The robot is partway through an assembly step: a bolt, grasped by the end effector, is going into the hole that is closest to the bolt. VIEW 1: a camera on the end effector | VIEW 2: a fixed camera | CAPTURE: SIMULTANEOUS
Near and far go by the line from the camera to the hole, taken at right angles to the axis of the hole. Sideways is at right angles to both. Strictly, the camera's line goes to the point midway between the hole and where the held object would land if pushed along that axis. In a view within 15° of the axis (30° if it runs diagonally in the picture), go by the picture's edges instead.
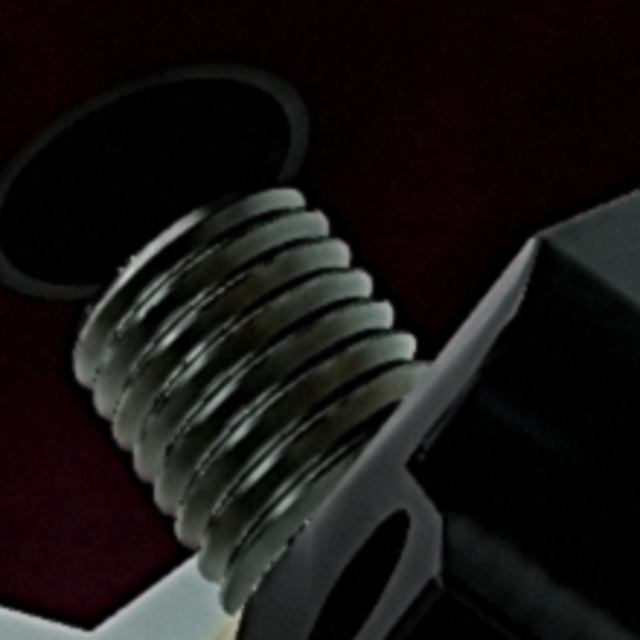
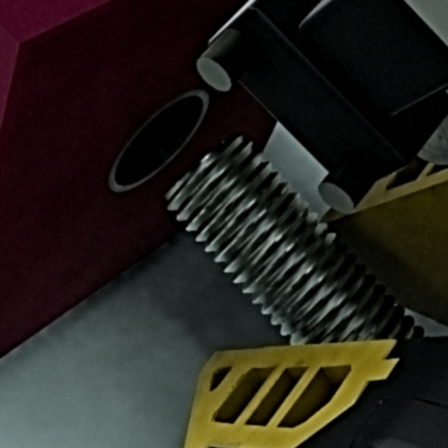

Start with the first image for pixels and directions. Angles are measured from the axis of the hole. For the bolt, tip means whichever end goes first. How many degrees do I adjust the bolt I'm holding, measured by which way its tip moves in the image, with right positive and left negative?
10°
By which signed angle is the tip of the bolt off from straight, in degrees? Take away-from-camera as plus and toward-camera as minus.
-11°
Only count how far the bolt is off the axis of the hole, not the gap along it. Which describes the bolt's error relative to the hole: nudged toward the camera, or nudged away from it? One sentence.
It's nudged toward the camera.
